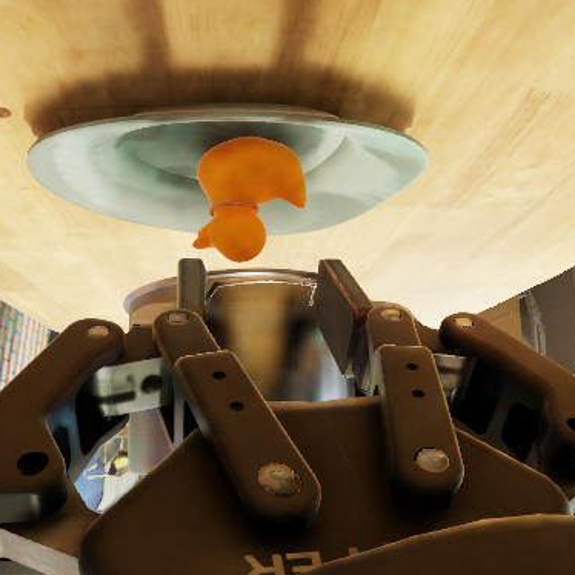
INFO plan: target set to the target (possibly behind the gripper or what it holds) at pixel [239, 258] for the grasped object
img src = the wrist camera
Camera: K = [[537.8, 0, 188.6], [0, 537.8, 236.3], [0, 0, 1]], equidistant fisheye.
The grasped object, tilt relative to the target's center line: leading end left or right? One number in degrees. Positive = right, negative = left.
-2

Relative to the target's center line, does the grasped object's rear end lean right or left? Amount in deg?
right, 2°

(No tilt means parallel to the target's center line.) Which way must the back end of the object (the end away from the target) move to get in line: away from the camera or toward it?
Away from the camera

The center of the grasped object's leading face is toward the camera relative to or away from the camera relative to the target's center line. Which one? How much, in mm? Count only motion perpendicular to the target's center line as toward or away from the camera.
Can't tell exactly from this view: somewhere between 7 mm toward and 3 mm away. A closer look or another angle would help.
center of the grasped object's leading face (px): (239, 304)
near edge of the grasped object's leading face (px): (238, 266)
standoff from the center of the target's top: 20 mm
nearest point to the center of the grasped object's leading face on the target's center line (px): (240, 304)
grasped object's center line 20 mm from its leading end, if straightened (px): (239, 352)
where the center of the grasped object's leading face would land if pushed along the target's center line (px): (239, 258)
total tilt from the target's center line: 4°
